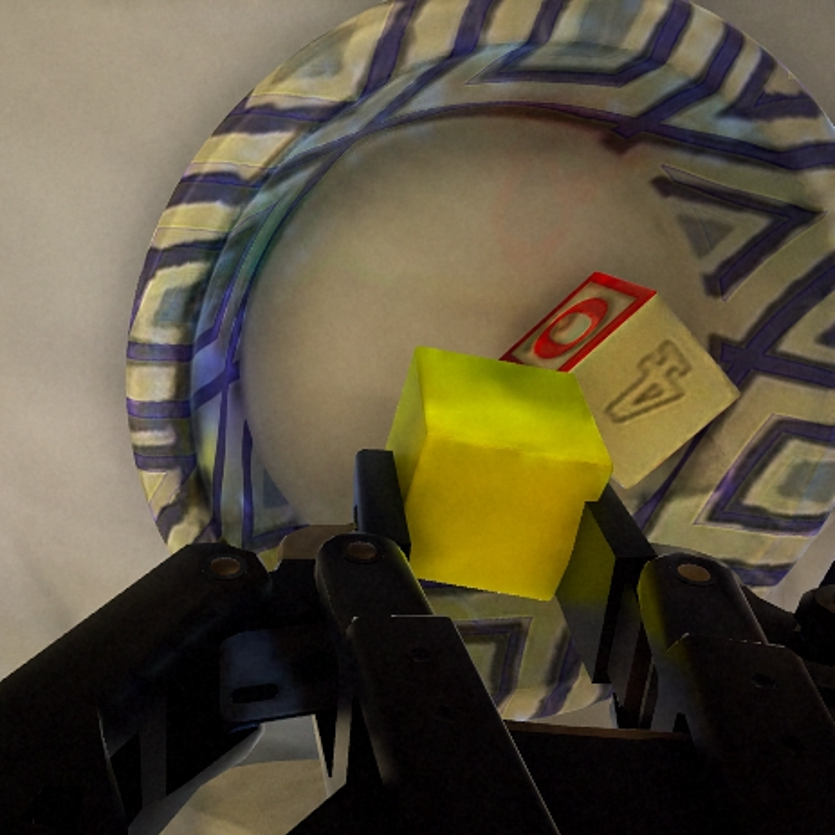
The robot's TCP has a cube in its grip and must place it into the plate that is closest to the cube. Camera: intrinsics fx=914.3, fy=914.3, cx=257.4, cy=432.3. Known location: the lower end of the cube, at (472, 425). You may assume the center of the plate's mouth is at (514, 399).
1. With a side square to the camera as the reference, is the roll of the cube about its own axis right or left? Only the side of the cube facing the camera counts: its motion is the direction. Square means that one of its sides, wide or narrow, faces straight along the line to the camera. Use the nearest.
right

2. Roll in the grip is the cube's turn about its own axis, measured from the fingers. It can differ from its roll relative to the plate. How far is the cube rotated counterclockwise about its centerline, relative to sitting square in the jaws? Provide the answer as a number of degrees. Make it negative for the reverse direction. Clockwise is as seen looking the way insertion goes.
-9

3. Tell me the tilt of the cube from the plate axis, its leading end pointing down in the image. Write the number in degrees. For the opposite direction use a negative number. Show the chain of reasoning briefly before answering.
Leading end at (472, 425)
20 mm back along its center line: (485, 488)
If it were straight, that would be at (504, 460)
The difference has a component of 29.9 px down in the image
At about 5.51 px/mm, that's 29.9 / 5.51 = 5.4 mm
Its back end leans asin(5.4 / 20) = 16° that way, so its leading end points up in the image
Answer: -16

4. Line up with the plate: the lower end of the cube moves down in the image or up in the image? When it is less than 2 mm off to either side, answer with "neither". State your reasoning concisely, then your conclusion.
Leading end at (472, 425), plate at (514, 399)
Gap along the axis ≈ 5.9 mm
Pushed straight in, it lands at (463, 416)
Its miss has a component of 16.1 px down in the image
Scale that way ≈ 4.92 px/mm
Offset = 16.1 / 4.92 = 3.3 mm
Answer: up

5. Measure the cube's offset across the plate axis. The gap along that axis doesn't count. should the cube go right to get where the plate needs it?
yes

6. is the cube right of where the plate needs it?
no

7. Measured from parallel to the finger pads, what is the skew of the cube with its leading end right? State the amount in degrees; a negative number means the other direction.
0

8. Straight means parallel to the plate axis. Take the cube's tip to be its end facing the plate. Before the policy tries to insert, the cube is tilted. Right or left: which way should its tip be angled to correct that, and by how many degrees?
Left, 7 degrees

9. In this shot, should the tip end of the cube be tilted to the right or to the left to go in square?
It should be tilted to the left.

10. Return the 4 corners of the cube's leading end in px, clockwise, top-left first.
(415, 343), (576, 372), (523, 499), (377, 473)

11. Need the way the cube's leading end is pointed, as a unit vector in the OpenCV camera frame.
[0.08, -0.55, 0.83]

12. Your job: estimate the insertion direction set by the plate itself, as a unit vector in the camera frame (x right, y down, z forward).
[-0.05, -0.31, 0.95]

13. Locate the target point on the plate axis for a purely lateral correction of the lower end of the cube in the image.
(524, 407)
